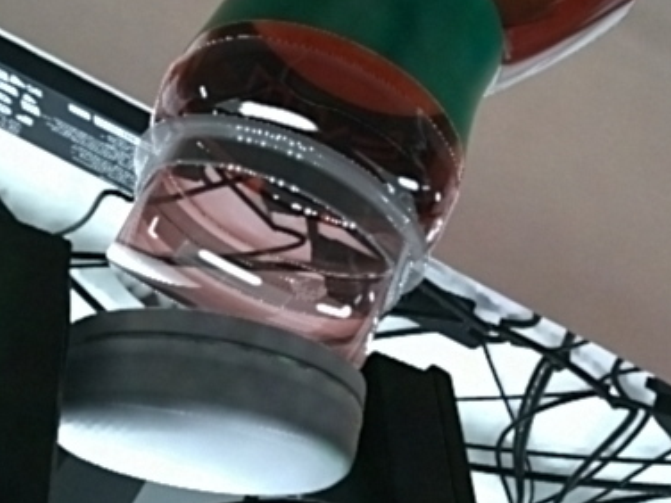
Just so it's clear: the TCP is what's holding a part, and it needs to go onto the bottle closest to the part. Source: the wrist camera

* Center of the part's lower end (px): [212, 368]
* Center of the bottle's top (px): [234, 311]
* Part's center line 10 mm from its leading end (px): [199, 443]
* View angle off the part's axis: 71°
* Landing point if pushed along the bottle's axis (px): [230, 328]
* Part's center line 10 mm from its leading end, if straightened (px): [180, 438]
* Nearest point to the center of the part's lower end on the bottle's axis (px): [215, 353]
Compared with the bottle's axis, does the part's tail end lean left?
No
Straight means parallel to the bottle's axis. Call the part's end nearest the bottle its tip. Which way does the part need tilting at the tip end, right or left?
Right
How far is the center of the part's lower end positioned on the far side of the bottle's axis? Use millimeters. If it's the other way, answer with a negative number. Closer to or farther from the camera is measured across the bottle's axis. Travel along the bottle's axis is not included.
6.5
